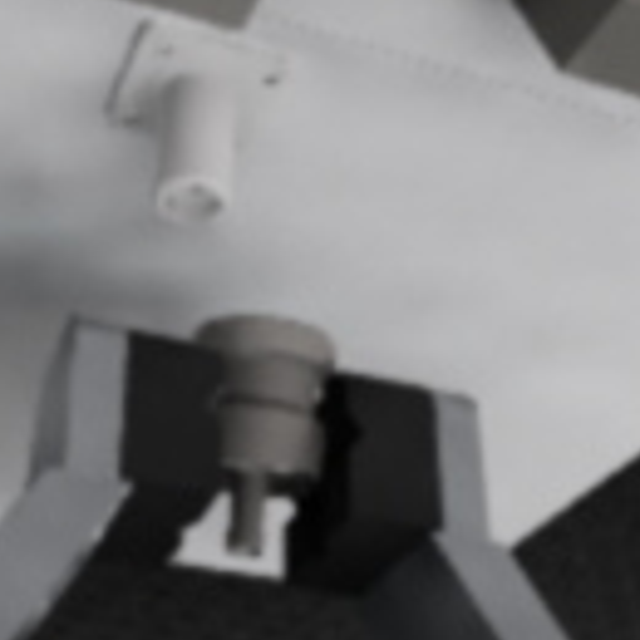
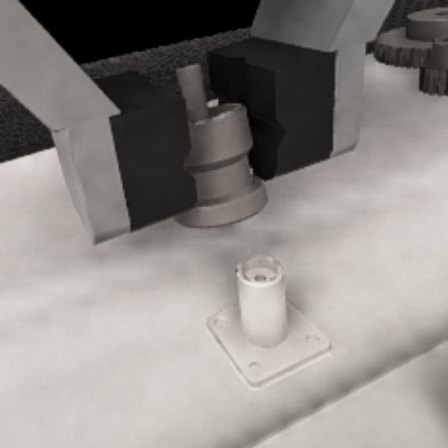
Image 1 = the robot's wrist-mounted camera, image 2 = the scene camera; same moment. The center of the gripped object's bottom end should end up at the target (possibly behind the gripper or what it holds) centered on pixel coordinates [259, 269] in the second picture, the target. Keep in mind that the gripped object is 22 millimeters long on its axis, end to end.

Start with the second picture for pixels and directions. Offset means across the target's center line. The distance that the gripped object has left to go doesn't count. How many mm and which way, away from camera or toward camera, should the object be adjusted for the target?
6 mm away from the camera.
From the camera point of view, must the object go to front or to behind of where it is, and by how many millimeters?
To behind, 6 mm
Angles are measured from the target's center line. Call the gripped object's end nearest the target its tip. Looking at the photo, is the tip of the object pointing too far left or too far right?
It's pointing too far right.
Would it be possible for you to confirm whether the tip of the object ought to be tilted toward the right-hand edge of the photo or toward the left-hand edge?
It ought to be tilted toward the left-hand edge.
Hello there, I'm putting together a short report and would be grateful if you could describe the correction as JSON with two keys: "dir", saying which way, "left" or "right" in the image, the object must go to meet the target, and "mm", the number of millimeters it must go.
{"dir": "right", "mm": 5}
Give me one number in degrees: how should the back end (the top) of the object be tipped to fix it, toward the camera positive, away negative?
+11°
